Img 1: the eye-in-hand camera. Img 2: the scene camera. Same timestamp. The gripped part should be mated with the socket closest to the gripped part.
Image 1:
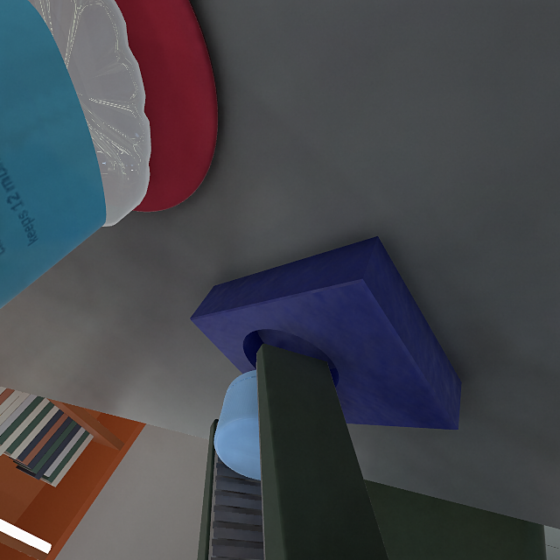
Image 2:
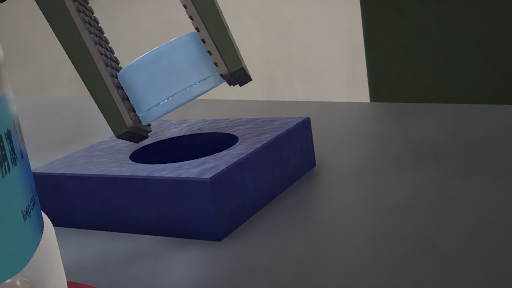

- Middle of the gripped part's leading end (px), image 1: [271, 402]
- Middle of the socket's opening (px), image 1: [289, 363]
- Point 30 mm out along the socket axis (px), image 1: [253, 442]
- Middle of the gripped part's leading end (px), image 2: [185, 103]
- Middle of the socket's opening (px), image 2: [184, 147]
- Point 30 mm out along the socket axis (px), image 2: [168, 58]
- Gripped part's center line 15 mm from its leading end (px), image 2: [163, 62]
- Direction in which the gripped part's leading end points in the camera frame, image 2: [0.48, 0.87, 0.09]
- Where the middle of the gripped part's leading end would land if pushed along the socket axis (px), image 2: [193, 145]
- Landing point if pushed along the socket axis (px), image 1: [287, 367]
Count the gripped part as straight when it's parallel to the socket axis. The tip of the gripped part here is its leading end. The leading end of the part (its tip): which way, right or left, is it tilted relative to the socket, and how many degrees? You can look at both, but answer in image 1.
Left, 12°
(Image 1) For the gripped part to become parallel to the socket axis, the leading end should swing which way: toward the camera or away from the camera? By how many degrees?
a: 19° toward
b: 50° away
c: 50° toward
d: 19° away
a
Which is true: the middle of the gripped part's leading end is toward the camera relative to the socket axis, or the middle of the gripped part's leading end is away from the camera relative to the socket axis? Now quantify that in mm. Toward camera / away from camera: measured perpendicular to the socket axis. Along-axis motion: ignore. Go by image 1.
Away, 3.0 mm
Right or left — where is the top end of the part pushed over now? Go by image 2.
It is pushed over to the left.
